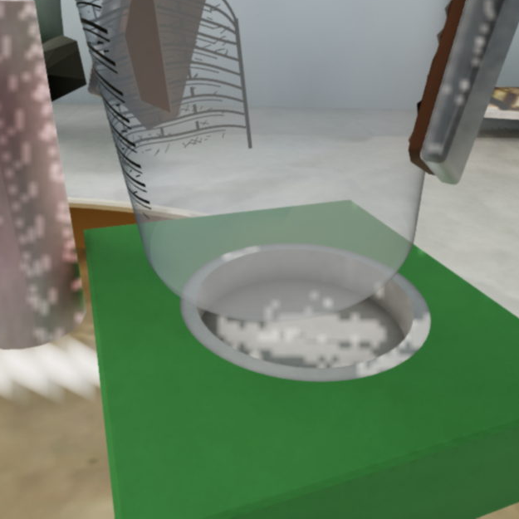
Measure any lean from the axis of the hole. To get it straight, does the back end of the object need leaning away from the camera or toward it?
Away from the camera
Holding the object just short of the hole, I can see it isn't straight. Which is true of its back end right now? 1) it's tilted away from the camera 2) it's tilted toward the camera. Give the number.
2
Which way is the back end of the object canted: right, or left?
It's canted left.
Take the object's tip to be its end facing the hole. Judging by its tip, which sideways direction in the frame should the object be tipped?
Left
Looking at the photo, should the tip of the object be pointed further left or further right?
It should be pointed further left.
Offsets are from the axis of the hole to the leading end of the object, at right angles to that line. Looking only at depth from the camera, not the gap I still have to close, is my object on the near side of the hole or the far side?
It's on the near side.
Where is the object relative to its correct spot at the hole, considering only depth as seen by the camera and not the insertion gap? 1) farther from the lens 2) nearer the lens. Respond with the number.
2
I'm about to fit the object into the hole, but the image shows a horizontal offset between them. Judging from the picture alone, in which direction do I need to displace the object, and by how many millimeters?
Right, 8.5 mm.
